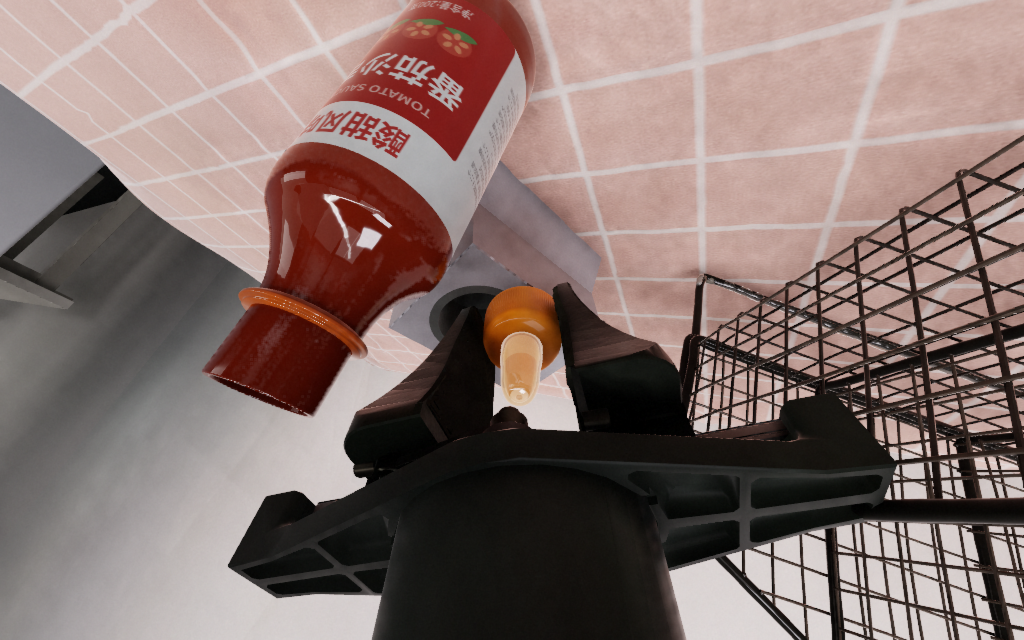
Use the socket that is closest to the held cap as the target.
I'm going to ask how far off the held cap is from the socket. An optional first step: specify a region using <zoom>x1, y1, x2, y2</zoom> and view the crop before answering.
<zoom>400, 160, 690, 450</zoom>
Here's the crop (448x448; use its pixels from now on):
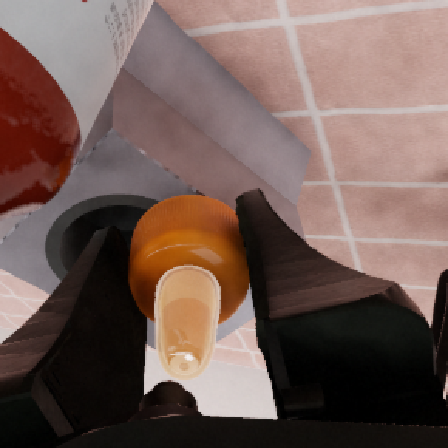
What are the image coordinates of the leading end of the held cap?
(190,247)
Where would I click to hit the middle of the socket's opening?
(122,253)
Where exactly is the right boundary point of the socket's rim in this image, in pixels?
(184,251)
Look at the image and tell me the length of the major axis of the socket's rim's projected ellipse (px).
125
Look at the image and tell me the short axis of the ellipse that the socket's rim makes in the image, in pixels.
88
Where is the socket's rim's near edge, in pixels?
(118,205)
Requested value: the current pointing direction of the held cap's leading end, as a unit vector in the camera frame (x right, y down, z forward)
[0.03, -0.50, 0.87]
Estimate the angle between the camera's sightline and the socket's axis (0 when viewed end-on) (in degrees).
45
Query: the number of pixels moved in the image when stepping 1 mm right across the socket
3.4
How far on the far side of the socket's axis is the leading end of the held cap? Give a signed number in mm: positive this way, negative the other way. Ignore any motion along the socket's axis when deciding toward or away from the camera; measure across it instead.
-10.6
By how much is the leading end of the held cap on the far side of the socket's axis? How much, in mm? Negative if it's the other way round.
-10.6
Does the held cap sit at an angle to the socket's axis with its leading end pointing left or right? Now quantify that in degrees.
4 degrees right
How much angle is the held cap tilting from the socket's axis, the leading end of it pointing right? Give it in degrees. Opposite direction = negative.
+4
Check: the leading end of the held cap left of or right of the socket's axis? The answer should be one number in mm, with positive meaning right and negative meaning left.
+19.4
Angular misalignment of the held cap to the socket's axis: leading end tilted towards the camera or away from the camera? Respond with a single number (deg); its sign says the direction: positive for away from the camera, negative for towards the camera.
+14
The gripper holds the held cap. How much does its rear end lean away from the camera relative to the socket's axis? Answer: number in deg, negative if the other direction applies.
-14
